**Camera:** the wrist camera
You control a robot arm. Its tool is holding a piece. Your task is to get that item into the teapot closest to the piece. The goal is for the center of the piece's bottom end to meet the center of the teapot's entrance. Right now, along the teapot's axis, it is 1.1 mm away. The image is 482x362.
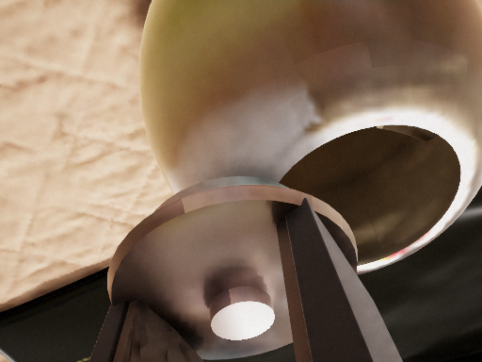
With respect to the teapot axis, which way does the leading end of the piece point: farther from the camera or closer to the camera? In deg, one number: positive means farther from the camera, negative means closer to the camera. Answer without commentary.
3
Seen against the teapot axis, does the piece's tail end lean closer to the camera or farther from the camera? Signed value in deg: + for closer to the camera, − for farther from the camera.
3
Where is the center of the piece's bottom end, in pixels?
(229, 246)
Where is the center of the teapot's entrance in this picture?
(362, 206)
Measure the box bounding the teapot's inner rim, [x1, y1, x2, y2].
[265, 124, 460, 268]
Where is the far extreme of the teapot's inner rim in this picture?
(371, 262)
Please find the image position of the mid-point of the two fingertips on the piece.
(243, 306)
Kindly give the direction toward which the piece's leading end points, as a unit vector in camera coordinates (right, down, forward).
[-0.15, -0.63, 0.76]
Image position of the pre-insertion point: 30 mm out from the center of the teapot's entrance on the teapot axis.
(430, 346)
